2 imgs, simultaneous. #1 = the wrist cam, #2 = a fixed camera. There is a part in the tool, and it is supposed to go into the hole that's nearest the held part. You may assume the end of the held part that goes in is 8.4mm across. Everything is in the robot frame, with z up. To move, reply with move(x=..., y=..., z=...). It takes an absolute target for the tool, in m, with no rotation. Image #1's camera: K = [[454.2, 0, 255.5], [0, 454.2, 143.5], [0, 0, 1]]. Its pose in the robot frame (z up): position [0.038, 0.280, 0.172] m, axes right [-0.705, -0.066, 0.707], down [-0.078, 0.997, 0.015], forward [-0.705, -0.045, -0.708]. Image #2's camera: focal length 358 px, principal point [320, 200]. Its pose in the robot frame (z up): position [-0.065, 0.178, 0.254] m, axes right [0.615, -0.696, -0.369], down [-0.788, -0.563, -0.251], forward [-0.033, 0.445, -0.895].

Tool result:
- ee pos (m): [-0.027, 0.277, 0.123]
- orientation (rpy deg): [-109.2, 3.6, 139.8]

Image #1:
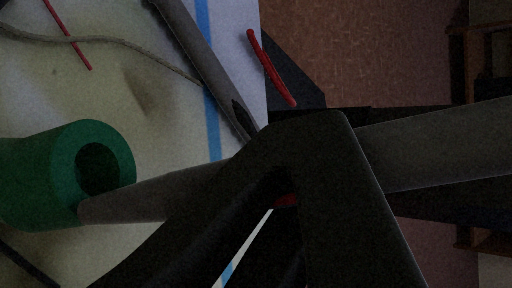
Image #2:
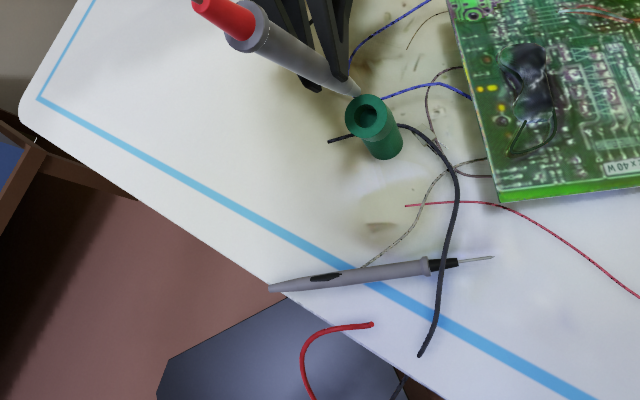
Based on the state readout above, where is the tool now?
[-0.027, 0.277, 0.123]

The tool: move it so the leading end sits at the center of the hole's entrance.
move(x=-0.034, y=0.268, z=0.113)
